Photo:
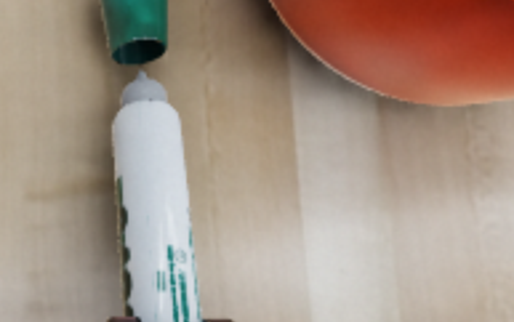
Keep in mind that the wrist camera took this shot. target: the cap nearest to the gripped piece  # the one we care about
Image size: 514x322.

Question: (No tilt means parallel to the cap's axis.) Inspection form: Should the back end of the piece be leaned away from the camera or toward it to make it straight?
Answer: The back end should be leaned 13° away from the camera.
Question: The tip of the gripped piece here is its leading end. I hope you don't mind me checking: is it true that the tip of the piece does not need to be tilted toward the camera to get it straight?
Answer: No
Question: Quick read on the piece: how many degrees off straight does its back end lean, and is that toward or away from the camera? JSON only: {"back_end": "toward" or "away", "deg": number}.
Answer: {"back_end": "toward", "deg": 13}
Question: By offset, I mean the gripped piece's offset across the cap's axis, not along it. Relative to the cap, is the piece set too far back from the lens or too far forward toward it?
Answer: Too far back from the lens, 2.4 mm.
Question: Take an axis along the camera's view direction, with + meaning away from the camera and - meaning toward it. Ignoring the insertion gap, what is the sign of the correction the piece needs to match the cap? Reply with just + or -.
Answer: -
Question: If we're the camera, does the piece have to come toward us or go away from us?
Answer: toward us
